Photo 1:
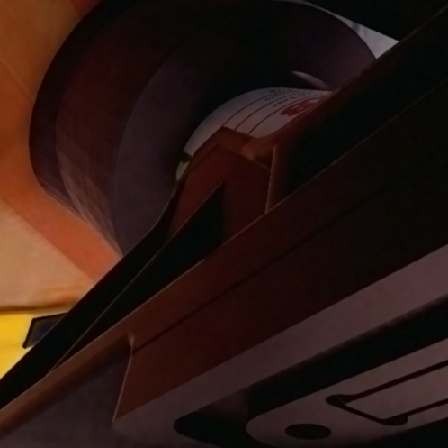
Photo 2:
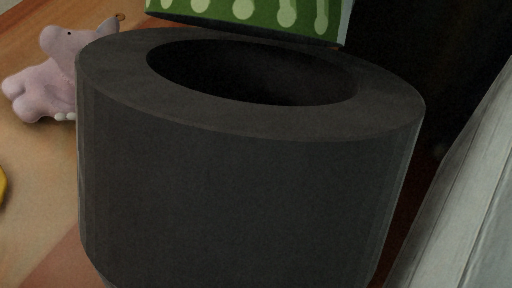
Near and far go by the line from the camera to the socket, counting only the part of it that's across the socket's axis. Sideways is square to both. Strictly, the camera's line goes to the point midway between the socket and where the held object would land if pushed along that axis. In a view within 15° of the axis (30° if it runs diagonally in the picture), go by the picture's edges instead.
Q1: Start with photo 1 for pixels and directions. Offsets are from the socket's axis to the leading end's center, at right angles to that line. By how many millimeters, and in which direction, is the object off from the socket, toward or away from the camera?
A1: 4.9 mm toward the camera

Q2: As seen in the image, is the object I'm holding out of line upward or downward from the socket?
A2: downward

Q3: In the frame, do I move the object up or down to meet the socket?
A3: up

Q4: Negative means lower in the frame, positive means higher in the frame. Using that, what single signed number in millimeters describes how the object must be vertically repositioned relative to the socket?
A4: +4.9 mm

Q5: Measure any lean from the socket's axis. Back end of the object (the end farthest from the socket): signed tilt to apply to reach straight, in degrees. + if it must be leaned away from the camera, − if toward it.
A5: 14.3°

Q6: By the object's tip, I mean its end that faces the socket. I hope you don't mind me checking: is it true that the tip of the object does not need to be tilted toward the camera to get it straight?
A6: No
